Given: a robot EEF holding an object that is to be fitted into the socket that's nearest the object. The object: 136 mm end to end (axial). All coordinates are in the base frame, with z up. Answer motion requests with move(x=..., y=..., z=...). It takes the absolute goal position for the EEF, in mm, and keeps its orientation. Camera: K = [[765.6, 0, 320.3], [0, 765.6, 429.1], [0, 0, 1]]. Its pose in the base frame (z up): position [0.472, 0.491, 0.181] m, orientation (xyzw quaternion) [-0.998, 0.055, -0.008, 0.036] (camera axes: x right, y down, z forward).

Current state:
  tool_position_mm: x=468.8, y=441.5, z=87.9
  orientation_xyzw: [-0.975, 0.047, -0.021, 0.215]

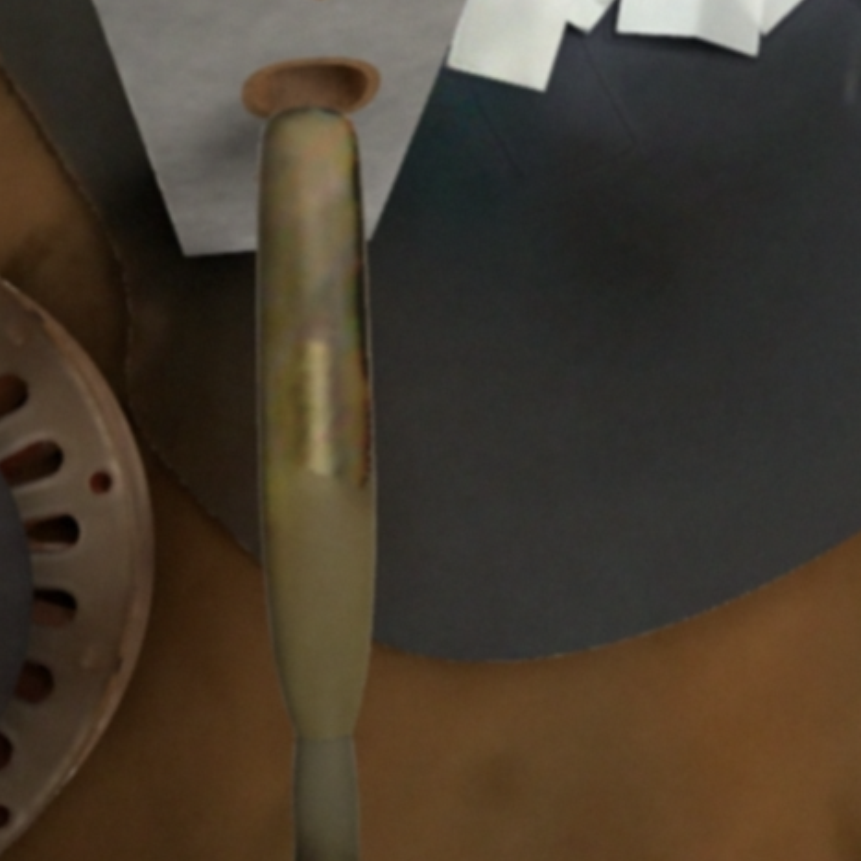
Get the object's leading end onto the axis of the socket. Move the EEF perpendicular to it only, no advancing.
move(x=469.6, y=441.5, z=86.2)
